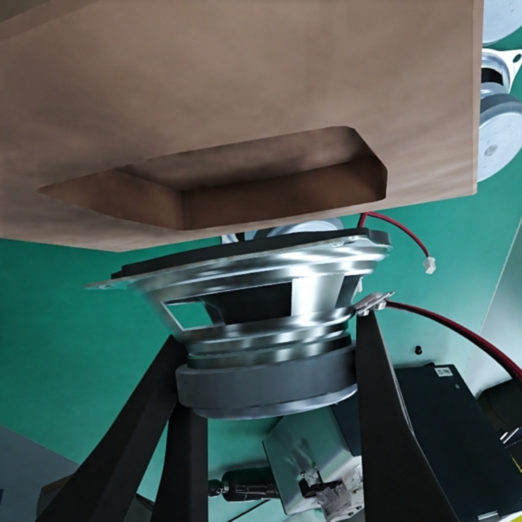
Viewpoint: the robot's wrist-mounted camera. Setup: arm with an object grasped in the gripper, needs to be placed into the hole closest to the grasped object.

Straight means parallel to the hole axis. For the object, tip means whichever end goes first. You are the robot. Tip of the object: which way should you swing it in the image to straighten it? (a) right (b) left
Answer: a
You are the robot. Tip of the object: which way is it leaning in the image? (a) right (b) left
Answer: b
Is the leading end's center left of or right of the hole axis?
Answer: Right
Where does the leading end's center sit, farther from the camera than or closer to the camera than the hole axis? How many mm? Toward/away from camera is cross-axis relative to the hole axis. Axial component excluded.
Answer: 7.2 mm farther
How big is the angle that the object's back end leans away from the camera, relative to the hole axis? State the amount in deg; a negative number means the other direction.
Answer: 1
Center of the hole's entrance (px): [237, 195]
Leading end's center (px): [255, 257]
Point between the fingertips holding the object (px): [273, 329]
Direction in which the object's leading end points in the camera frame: [-0.14, -0.99, 0.10]
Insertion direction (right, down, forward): [-0.09, -0.99, 0.11]
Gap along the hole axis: 14.5 mm
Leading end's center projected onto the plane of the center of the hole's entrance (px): [250, 201]
